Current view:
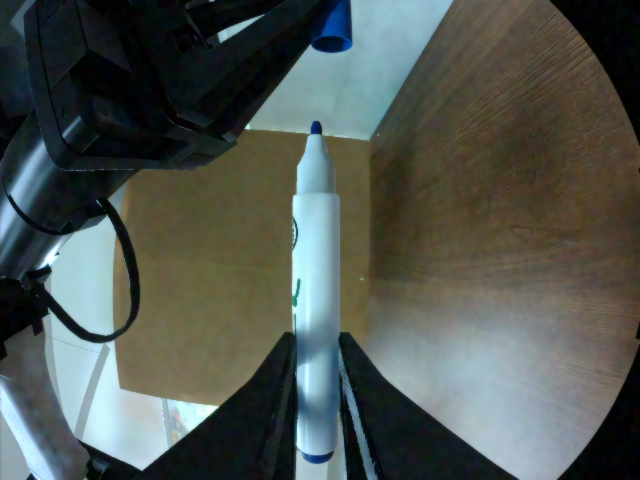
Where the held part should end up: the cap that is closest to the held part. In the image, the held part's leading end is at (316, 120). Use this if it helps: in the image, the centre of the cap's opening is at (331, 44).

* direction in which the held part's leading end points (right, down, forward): [0.00, -1.00, 0.02]
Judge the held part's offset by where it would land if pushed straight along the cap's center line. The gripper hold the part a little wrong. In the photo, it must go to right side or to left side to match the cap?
Right side
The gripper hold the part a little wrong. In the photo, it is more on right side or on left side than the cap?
Left side
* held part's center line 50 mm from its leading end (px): (316, 264)
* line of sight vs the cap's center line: 62 degrees
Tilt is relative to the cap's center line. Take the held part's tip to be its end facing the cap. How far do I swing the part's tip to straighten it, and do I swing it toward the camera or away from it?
13°, toward the camera
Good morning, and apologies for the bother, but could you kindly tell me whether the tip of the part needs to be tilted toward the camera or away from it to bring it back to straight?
Toward
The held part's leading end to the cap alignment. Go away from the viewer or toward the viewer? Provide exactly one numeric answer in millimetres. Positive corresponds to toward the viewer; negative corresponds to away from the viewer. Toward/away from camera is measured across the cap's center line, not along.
0
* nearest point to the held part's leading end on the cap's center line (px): (331, 120)
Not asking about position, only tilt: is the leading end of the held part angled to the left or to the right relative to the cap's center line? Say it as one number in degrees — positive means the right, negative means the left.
-1
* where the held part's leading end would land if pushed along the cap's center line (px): (317, 44)
